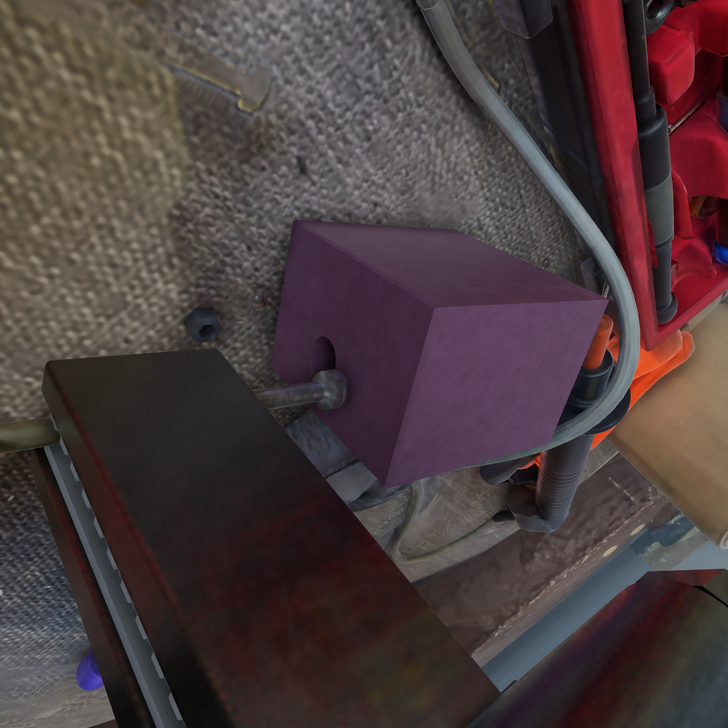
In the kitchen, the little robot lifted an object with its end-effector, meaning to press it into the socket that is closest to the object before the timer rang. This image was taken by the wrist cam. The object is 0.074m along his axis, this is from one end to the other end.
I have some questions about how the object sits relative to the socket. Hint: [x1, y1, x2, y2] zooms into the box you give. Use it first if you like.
[230, 290, 400, 460]
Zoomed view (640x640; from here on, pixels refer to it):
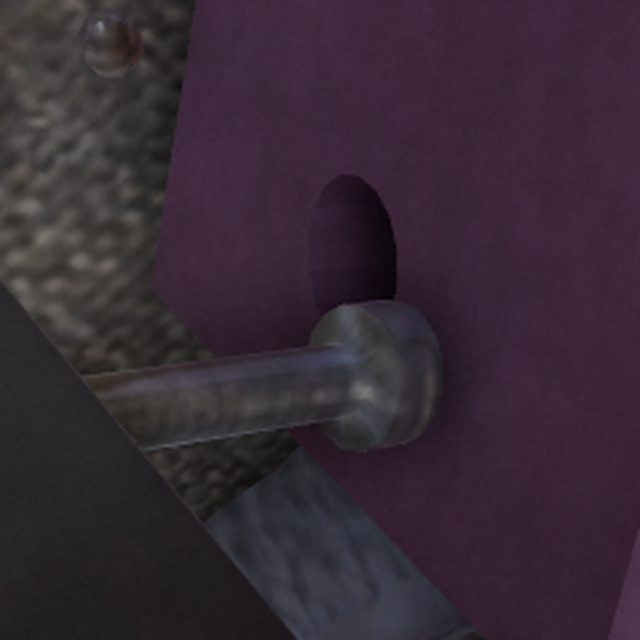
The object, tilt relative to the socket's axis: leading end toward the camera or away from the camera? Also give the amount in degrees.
away, 8°
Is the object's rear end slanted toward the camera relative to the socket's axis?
yes
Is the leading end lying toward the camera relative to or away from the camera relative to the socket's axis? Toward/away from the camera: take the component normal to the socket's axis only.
toward
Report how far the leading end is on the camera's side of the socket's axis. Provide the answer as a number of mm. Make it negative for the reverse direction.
4.9
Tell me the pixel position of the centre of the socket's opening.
[351, 261]
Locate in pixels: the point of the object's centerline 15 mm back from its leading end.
[155, 408]
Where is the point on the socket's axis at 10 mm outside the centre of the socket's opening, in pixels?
[176, 279]
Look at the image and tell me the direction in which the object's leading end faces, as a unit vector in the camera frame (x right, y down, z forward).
[0.71, -0.08, 0.70]
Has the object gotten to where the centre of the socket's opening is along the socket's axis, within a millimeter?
yes
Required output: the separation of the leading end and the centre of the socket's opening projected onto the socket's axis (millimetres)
0.6 mm
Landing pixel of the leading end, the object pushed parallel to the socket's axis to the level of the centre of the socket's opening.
[418, 368]
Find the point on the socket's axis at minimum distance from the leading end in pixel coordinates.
[342, 262]
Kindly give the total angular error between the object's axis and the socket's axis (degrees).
8°
